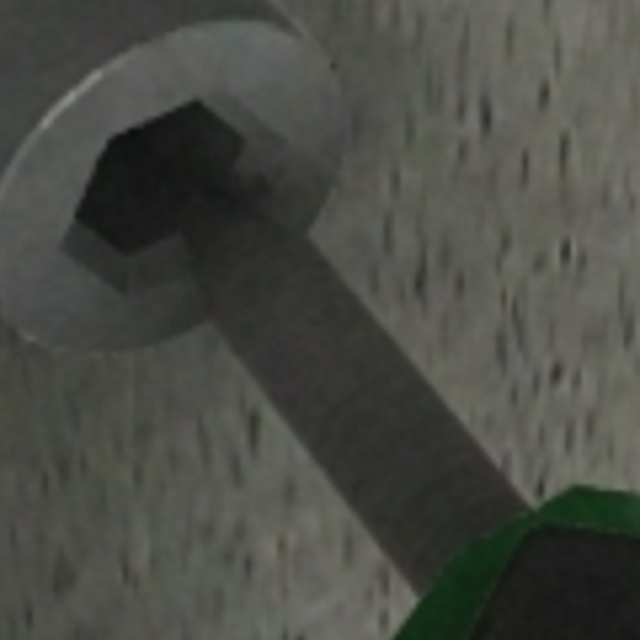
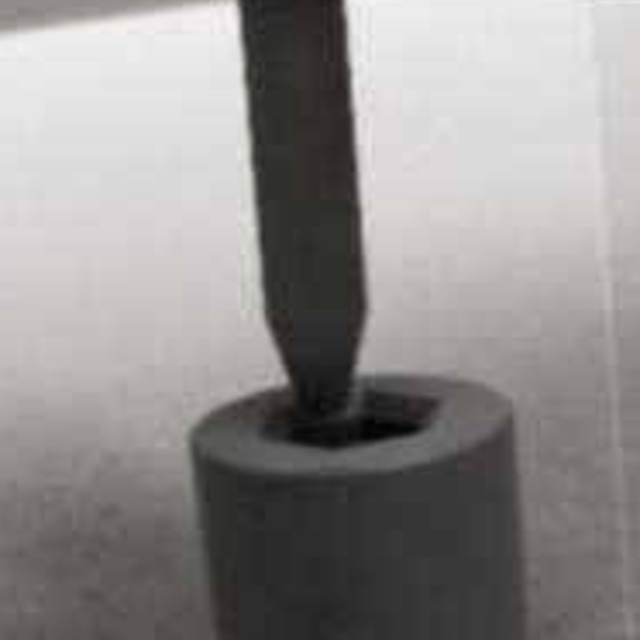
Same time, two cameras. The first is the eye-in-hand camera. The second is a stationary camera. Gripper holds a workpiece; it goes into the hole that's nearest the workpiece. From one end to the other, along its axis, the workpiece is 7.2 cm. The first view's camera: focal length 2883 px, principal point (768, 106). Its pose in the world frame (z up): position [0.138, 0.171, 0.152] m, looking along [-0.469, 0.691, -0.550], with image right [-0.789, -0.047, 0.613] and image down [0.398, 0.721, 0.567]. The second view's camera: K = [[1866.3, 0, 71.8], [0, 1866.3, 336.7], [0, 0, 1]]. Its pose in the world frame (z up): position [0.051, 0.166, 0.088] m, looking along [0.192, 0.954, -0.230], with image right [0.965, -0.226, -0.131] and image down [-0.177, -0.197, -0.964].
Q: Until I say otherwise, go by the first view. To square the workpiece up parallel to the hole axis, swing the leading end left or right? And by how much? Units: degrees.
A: Left, 2°
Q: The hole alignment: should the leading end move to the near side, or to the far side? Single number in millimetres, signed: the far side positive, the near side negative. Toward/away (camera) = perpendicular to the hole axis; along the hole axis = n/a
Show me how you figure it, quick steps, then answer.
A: The first view: leading end at (201, 206), hole at (175, 194)
The second view: leading end at (324, 412), hole at (348, 418)
Let g be the gap along the axis, d the offset away from the first view's camera, and s the offset to the right in the first view
s ≈ 0.7 mm
In the first view it looks 1.3 mm out along the axis: 0.76 g + 0.65 d = 1.3
In the second view it looks -1.6 mm across the axis (right is positive): -0.67 d - 0.74 s = -1.6
Solving: g = 0.3 mm, d = 1.6 mm
Answer: -1.6
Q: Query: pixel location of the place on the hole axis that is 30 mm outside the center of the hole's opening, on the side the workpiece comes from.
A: (490, 562)
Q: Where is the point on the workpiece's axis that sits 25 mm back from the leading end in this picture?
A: (445, 515)
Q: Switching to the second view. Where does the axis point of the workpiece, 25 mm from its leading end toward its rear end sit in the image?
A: (294, 45)
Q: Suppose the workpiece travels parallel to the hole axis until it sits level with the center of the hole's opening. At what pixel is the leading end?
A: (324, 417)
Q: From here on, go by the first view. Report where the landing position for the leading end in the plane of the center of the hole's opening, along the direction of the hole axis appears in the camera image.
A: (198, 202)
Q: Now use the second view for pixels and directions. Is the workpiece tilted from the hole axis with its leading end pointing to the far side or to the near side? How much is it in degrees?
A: Near side, 1°
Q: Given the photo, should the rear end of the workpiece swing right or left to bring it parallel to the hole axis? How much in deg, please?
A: Left, 1°
